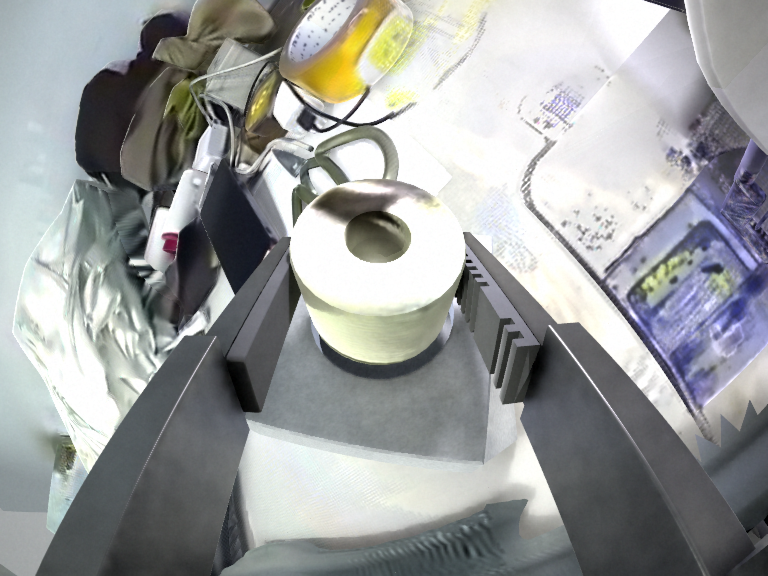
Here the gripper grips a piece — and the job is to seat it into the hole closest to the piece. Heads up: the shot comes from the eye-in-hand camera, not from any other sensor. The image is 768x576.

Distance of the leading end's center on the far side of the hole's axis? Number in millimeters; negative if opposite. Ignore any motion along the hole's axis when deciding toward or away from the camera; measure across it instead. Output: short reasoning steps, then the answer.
Leading end at (378, 299), hole at (380, 309)
Gap along the axis ≈ 5.5 mm
Pushed straight in, it lands at (380, 309)
Its miss has a component of 0.5 px further from the camera
Scale that way ≈ 2.68 px/mm
Offset = 0.5 / 2.68 = 0.2 mm
=> 0.2

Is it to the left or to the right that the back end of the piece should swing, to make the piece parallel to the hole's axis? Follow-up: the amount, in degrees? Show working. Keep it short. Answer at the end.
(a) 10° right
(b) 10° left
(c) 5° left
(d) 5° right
Leading end at (378, 299)
30 mm back along its center line: (378, 235)
If it were straight, that would be at (364, 230)
The difference has a component of 12.2 px to the right
At about 4.3 px/mm, that's 12.2 / 4.3 = 2.8 mm
Its back end leans asin(2.8 / 30) = 5° that way, so its leading end points to the left
=> c

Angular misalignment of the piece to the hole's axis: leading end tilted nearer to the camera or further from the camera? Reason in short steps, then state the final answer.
If it were straight, the piece would be seen about 34° from end-on
It's seen about 30° from end-on
Its back end leans 34 - 30 = 4° nearer to the camera, so its leading end points further from the camera
=> Further
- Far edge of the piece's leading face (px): (368, 245)
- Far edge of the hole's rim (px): (369, 255)
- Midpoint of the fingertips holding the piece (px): (376, 255)
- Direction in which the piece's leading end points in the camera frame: [-0.01, 0.53, 0.85]
